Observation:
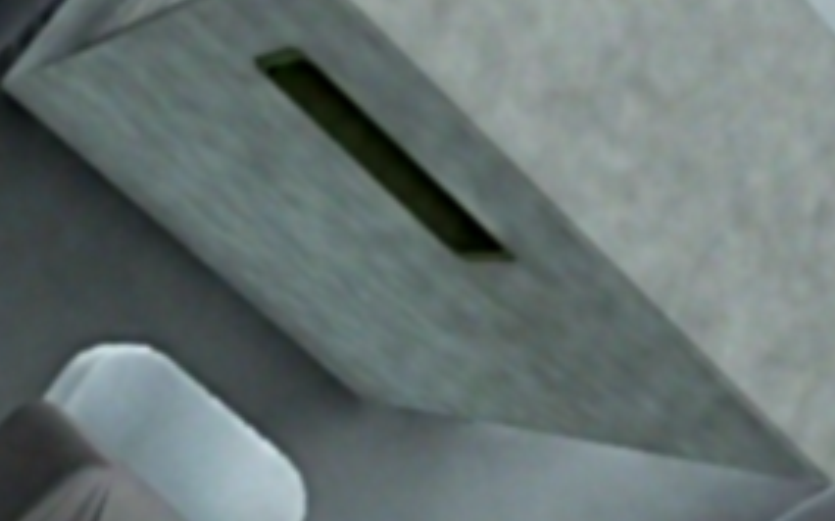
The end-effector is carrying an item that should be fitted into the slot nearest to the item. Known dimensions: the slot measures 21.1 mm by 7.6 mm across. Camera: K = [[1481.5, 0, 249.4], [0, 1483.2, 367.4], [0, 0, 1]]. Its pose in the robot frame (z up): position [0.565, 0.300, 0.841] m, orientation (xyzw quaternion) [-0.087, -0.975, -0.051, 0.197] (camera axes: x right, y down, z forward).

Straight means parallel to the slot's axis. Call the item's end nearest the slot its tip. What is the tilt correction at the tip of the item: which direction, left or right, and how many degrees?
Right, 2°
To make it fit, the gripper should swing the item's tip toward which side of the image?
Right
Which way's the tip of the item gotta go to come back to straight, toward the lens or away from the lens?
Toward
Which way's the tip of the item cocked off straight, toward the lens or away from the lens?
Away
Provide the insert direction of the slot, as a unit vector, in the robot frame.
[-0.74, -0.67, 0.00]
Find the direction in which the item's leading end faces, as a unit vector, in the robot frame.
[-0.74, -0.66, -0.09]
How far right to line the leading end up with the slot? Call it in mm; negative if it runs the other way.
-0.4
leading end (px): (212, 407)
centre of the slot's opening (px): (384, 161)
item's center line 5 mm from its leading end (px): (173, 465)
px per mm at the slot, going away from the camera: 4.8
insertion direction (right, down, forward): [0.58, -0.80, 0.19]
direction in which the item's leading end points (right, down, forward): [0.54, -0.80, 0.28]
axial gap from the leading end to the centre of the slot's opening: 22.3 mm
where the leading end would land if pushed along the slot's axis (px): (390, 162)
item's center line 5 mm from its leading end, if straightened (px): (171, 464)
